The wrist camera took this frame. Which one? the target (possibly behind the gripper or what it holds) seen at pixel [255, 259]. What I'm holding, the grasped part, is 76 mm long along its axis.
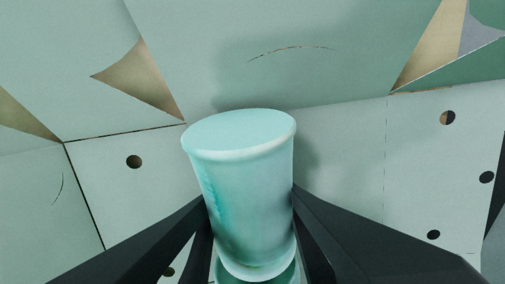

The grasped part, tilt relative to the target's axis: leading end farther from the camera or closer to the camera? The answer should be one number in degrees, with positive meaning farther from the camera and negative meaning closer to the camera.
+10.5
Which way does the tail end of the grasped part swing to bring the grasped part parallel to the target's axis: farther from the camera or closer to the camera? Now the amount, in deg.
Farther, 10.5°
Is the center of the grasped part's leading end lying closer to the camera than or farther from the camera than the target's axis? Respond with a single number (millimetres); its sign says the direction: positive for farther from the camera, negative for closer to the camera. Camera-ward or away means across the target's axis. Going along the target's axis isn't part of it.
+3
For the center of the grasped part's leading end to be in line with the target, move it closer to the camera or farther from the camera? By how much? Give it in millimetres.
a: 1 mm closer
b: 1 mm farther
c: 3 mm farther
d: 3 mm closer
d
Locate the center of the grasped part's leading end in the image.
(256, 240)
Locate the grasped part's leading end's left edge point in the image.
(218, 248)
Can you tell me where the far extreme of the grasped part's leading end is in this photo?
(252, 212)
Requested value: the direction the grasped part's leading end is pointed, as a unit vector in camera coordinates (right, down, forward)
[0.12, 0.89, 0.43]
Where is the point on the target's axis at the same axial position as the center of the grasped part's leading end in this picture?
(252, 245)
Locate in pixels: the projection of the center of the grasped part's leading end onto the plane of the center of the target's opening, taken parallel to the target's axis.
(259, 254)
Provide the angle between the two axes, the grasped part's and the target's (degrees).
10.6°
